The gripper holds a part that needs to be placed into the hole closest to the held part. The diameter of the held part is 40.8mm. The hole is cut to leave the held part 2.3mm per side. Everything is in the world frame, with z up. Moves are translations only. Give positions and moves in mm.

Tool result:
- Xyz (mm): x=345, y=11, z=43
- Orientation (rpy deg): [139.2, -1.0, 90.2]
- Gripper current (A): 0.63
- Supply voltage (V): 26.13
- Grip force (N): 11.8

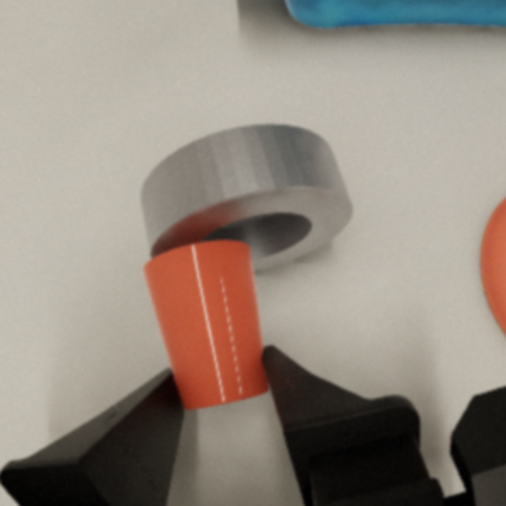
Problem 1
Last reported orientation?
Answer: [139.2, -1.0, 90.2]
